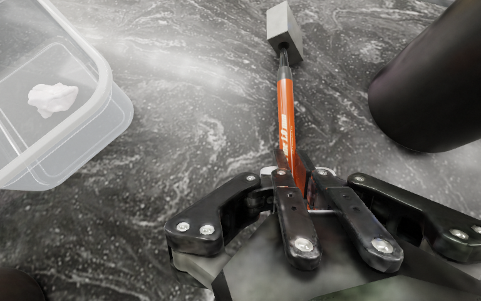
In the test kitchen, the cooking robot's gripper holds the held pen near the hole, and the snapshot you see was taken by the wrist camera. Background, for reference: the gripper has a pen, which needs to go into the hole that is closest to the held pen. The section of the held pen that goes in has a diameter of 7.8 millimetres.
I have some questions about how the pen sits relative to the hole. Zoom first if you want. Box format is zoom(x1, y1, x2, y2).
zoom(220, 0, 320, 100)
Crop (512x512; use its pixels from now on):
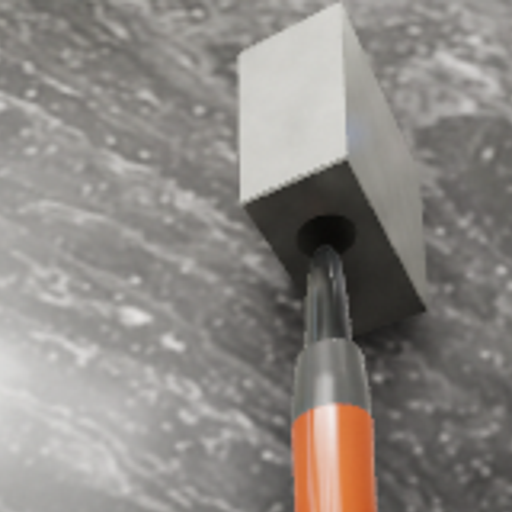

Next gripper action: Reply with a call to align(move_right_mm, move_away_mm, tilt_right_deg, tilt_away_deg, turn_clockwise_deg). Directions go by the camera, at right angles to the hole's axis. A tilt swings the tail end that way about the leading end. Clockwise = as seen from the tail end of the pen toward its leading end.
align(0.3, -0.6, 0, 0, 0)
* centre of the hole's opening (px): [325, 237]
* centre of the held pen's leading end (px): [324, 248]
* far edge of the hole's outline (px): [326, 258]
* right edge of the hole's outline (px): [357, 232]
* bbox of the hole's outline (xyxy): [295, 214, 356, 258]
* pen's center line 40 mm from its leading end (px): [332, 445]
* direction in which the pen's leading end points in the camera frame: [0.02, -0.96, 0.27]
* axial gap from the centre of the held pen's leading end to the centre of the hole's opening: 1.9 mm
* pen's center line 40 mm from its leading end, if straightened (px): [331, 446]
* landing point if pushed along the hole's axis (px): [324, 239]
